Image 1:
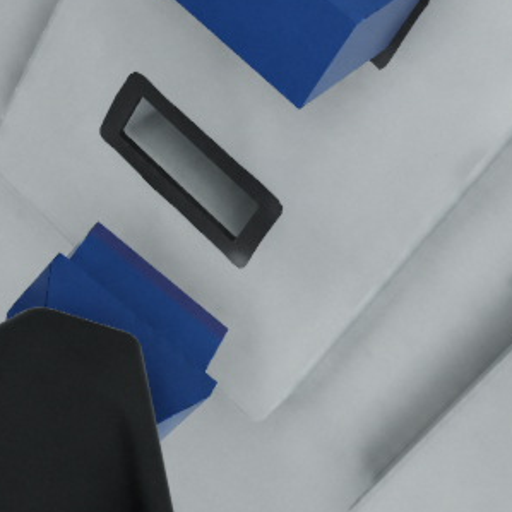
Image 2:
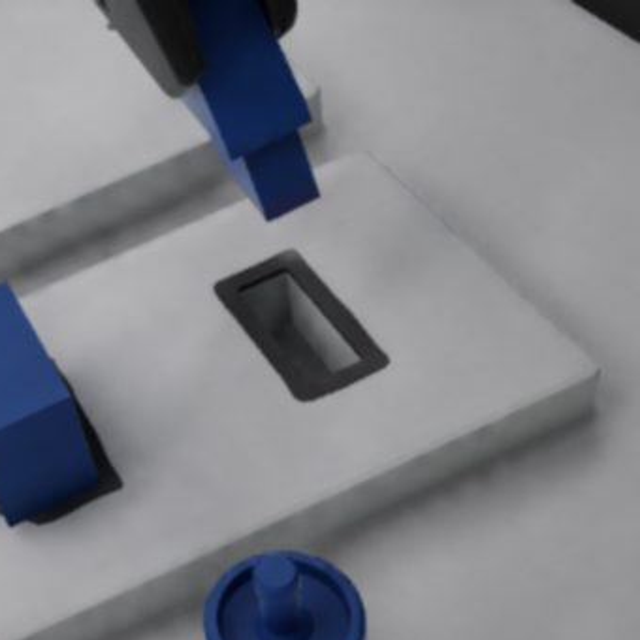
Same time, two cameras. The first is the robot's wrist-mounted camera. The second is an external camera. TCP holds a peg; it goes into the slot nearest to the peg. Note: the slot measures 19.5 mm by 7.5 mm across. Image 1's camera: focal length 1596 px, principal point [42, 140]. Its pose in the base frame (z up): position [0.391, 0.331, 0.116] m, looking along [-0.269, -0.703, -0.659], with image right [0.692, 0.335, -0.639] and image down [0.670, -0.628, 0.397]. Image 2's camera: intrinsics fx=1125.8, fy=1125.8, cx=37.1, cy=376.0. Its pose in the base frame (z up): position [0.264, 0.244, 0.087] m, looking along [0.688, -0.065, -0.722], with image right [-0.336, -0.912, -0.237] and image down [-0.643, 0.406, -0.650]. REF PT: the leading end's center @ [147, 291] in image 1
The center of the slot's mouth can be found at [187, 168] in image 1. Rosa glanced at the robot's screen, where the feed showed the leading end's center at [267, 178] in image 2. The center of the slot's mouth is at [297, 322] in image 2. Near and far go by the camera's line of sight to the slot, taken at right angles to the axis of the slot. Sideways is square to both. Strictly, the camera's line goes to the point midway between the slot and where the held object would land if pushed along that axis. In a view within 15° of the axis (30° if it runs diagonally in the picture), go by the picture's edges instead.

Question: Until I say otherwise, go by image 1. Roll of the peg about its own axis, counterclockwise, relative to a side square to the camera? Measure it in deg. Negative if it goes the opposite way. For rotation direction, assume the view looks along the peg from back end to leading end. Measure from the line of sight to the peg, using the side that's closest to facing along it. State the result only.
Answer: -7.7

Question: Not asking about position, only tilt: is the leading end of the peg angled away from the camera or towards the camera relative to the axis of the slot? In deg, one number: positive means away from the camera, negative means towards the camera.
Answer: 10.6

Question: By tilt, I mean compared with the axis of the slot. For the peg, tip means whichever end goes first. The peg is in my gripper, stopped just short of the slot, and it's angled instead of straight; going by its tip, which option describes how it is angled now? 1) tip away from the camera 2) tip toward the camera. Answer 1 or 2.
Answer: 1

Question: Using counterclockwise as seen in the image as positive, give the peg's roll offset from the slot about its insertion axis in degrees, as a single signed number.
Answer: -6.4

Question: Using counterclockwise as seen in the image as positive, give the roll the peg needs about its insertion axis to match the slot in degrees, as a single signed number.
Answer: 6.4

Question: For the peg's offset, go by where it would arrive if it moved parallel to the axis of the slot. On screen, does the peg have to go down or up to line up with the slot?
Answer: Up

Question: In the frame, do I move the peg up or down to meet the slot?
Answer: up

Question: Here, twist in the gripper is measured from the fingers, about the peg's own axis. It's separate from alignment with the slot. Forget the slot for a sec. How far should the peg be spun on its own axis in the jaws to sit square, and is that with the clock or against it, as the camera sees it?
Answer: 4.6 degrees against the clock

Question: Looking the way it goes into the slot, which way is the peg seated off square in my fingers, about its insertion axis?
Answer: Clockwise

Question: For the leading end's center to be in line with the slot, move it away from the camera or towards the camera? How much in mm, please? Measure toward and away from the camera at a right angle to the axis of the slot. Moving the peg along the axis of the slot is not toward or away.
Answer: 0 mm

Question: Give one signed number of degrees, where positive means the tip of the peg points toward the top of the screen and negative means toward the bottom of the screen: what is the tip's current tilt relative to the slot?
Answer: 11.6

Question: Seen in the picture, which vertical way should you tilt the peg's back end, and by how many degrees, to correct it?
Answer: Up, 11.6°

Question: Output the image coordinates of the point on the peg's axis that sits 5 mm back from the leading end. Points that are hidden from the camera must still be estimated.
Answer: [131, 316]

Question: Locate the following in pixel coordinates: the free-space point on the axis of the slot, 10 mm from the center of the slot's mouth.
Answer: [136, 204]

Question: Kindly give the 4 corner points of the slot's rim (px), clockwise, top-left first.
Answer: [140, 93], [260, 205], [233, 243], [117, 133]

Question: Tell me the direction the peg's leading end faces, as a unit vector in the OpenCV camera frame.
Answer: [0.41, -0.46, 0.79]

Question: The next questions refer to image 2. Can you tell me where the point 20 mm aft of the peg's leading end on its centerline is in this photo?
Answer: [211, 30]

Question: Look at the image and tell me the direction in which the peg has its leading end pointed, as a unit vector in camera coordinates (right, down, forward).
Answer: [0.42, 0.73, 0.54]

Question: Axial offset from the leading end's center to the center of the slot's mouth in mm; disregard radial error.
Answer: 17 mm

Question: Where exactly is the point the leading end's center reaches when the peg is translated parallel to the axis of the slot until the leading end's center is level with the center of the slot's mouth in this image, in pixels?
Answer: [279, 277]

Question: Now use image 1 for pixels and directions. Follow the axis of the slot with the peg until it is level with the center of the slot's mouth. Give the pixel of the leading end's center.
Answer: [231, 226]

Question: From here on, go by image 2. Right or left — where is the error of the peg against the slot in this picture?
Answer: Left

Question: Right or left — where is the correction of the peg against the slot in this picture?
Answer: Right

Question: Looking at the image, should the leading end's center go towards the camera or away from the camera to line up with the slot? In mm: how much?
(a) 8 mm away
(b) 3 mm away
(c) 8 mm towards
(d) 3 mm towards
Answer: c
